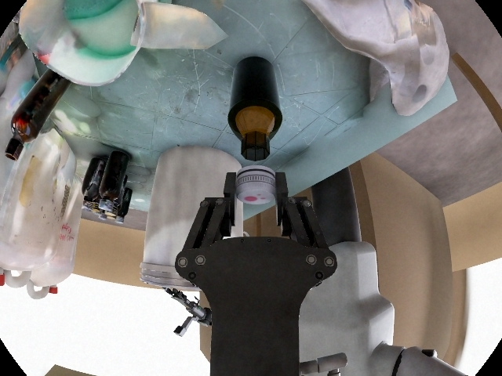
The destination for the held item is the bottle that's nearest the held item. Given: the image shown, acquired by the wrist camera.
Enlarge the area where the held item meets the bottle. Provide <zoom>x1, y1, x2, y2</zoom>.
<zoom>190, 120, 290, 220</zoom>
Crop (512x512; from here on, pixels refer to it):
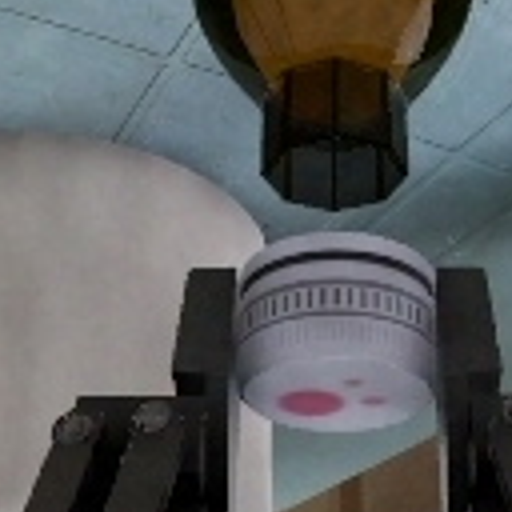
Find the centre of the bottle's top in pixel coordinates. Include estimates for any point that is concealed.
(334, 173)
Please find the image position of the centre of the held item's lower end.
(337, 283)
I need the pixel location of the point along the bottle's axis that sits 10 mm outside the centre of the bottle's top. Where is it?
(335, 227)
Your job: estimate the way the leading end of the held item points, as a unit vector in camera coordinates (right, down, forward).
[0.01, -0.90, 0.43]
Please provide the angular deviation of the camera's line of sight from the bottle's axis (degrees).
57
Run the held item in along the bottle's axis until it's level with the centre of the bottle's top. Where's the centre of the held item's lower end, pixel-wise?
(335, 168)
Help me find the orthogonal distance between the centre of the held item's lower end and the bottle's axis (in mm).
1.7
